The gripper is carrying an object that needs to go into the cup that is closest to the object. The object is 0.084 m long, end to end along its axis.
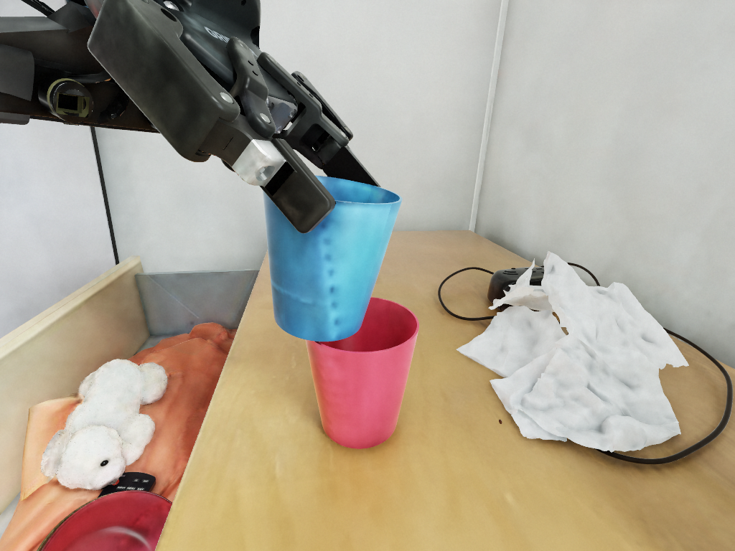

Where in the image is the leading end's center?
[319, 316]

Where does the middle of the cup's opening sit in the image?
[361, 320]

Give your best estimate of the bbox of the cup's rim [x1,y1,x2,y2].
[305, 297, 416, 351]

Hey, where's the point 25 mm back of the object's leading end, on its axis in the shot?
[323, 282]

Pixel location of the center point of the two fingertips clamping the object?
[360, 221]

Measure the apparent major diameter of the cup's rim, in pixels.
111

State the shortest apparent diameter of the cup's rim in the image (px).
55

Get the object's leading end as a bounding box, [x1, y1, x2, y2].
[274, 296, 362, 342]

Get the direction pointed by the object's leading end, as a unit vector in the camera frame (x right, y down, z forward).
[-0.16, 0.91, 0.38]

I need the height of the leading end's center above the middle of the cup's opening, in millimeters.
4.2

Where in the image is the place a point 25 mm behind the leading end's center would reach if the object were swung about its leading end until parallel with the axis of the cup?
[317, 281]

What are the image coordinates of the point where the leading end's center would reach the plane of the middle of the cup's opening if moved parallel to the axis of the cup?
[319, 322]

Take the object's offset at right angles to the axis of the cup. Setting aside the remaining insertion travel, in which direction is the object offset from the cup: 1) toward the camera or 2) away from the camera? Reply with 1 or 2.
1

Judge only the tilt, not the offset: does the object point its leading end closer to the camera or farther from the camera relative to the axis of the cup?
Farther
